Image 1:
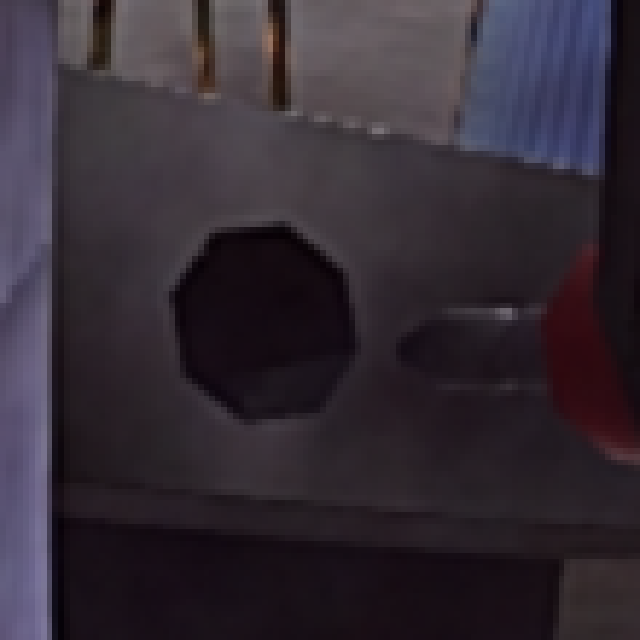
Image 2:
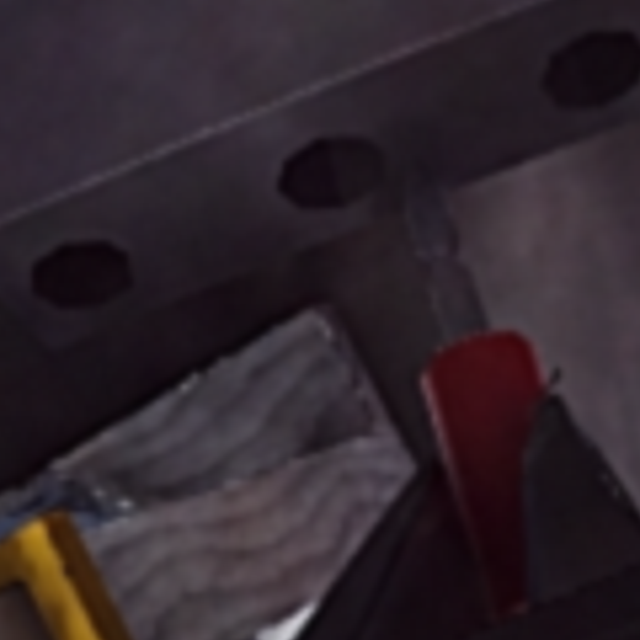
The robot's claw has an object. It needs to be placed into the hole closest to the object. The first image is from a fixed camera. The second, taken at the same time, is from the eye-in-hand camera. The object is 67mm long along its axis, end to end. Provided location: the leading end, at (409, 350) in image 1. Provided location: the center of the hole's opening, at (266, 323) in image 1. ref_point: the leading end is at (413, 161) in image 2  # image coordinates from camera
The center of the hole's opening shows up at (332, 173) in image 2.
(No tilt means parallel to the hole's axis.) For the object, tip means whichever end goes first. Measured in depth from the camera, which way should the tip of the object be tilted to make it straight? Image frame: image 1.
Toward the camera

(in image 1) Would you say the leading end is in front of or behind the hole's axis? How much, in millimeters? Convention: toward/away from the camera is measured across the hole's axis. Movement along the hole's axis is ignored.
Behind, 10.4 mm

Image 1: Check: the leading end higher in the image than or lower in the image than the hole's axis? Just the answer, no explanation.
Lower

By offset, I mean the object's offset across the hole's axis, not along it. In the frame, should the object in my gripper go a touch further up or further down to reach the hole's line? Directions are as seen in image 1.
up

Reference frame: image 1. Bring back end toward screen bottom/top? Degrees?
Toward screen top, 5°

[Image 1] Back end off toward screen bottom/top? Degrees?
Toward screen bottom, 5°
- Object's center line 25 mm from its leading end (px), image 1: (577, 348)
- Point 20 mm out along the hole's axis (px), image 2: (363, 284)
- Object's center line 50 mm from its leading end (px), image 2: (515, 482)
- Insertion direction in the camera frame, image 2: [-0.25, -0.80, 0.55]
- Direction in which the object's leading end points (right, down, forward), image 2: [-0.26, -0.85, 0.47]
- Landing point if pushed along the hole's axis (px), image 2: (409, 148)
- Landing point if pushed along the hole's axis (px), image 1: (394, 353)
